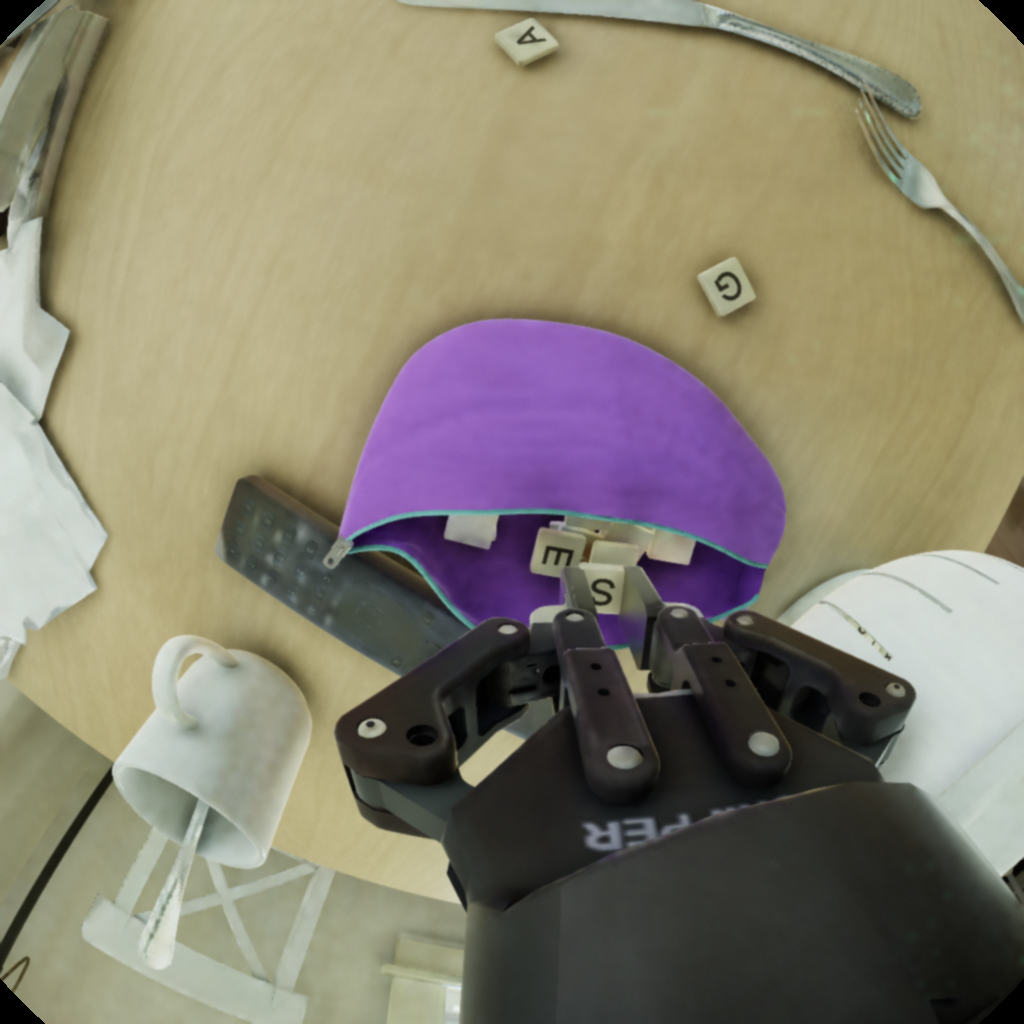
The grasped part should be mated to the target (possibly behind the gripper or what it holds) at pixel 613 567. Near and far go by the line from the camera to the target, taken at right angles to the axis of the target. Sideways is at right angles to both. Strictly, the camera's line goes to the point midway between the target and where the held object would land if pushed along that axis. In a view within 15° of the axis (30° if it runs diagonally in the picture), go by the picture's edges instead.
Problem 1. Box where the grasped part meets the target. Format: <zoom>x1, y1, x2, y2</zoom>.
<zoom>490, 460, 670, 640</zoom>
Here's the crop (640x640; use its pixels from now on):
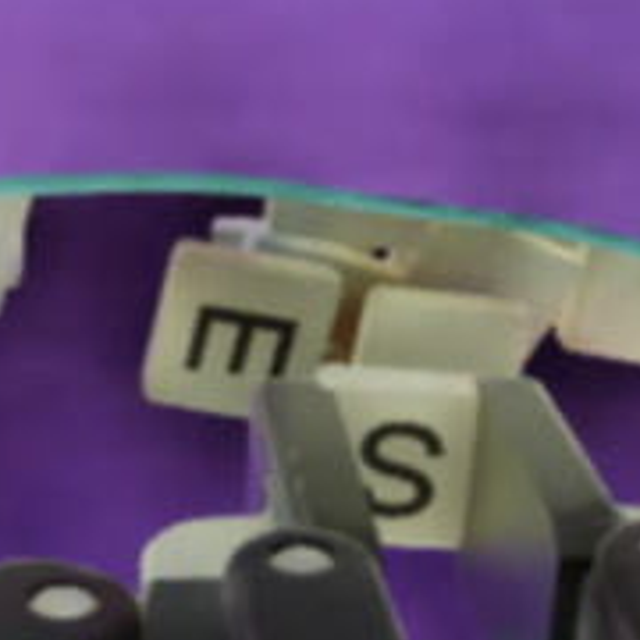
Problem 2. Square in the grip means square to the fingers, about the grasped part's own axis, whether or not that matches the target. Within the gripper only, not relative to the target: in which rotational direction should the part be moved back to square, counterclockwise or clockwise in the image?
Counterclockwise
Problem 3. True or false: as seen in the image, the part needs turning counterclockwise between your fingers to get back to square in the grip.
True
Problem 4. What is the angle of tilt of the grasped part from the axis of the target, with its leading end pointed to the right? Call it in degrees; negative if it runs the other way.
0
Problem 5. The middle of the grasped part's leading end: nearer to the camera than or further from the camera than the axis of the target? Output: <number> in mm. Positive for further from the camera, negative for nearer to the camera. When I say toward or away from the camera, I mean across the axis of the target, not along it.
-5
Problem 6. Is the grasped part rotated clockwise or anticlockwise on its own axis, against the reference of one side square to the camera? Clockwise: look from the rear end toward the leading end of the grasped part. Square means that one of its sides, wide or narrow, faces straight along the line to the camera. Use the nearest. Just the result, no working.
Clockwise
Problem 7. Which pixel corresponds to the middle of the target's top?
(438, 383)
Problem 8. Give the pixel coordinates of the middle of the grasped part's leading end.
(391, 447)
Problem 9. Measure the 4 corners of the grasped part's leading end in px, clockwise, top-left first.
(316, 359), (497, 374), (460, 528), (287, 516)
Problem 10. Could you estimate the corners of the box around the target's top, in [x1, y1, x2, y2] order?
[341, 300, 537, 462]
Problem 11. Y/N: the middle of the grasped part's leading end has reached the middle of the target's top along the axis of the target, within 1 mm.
No
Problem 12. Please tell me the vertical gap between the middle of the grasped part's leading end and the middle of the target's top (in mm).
17
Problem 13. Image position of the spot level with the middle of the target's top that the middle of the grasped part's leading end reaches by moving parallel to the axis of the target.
(368, 370)
